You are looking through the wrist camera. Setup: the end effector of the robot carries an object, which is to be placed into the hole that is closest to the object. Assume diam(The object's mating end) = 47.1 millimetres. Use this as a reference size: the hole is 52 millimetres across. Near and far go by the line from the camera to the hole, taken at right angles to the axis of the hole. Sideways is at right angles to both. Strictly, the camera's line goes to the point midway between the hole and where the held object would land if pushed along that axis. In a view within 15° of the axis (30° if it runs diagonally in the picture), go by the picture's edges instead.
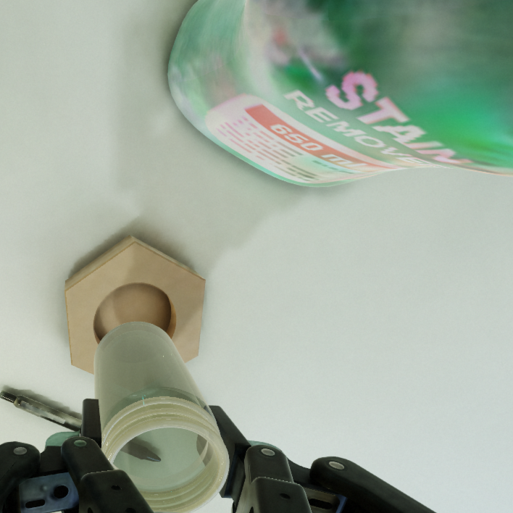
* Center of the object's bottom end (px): (134, 360)
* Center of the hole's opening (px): (134, 325)
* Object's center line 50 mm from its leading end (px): (144, 399)
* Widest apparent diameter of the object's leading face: 81 px
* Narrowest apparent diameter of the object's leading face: 74 px
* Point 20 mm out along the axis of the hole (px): (139, 336)
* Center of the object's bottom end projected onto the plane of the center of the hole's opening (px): (128, 341)
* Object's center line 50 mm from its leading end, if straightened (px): (147, 403)
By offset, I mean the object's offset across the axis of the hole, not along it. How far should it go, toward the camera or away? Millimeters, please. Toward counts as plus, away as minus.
+9 mm
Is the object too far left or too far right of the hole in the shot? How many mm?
Left, 7 mm
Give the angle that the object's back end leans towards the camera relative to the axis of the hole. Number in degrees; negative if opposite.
+3
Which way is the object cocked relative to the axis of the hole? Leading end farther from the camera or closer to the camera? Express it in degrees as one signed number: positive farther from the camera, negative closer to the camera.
+3
